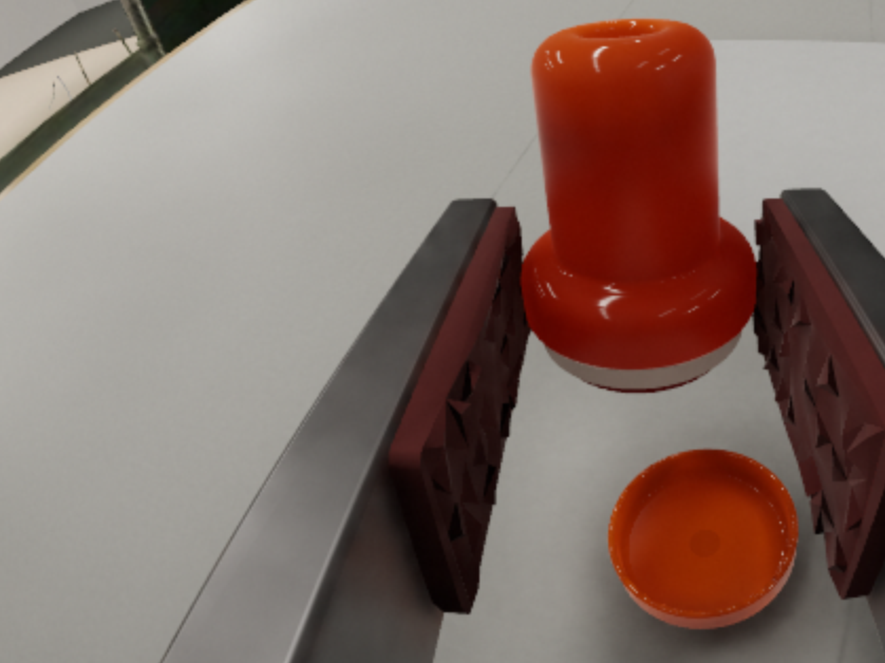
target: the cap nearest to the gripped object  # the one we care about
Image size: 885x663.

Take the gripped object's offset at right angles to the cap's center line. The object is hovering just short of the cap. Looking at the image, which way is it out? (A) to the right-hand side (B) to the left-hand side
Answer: B

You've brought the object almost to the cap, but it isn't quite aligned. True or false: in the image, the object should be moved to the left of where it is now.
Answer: False

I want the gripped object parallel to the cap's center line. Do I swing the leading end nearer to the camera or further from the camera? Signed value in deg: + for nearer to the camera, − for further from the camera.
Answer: -13

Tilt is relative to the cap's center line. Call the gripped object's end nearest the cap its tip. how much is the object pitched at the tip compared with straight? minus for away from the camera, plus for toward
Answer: +13°

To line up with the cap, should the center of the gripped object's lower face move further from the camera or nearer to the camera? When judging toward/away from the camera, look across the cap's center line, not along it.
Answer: nearer

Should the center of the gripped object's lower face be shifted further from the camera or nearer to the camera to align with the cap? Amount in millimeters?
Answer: 14.7 mm nearer

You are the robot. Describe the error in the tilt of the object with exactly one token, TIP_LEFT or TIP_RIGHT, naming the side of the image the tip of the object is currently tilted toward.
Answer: TIP_LEFT
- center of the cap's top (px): [702, 528]
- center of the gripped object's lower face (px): [643, 336]
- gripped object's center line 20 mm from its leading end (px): [631, 178]
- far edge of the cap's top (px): [684, 449]
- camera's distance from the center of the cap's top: 9.0 cm
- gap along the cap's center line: 24.3 mm
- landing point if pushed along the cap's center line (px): [667, 441]
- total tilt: 14°
